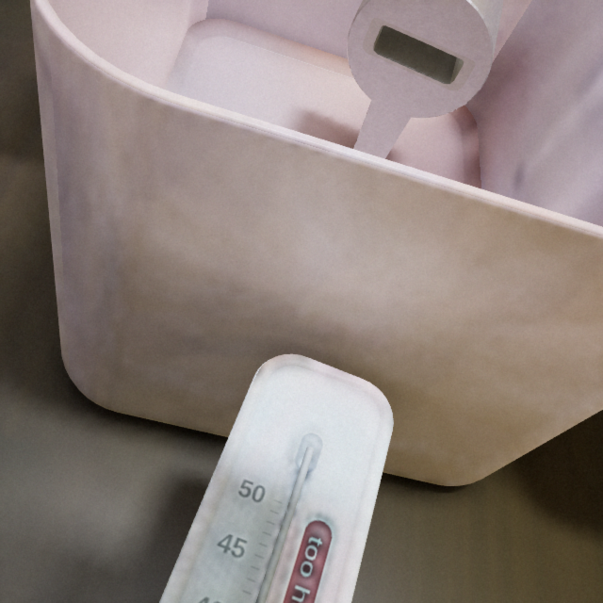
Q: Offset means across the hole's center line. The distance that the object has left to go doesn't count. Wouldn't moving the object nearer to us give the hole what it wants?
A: No
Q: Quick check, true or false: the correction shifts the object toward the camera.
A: False
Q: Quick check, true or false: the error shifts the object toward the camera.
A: True
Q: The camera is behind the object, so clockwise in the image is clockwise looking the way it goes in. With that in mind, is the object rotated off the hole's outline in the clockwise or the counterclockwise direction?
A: It's rotated off in the counterclockwise direction.
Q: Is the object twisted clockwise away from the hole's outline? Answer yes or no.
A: No
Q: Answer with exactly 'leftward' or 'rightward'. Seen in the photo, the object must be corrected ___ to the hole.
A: leftward
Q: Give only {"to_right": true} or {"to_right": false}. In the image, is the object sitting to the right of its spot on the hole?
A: {"to_right": true}
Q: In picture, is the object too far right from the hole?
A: Yes
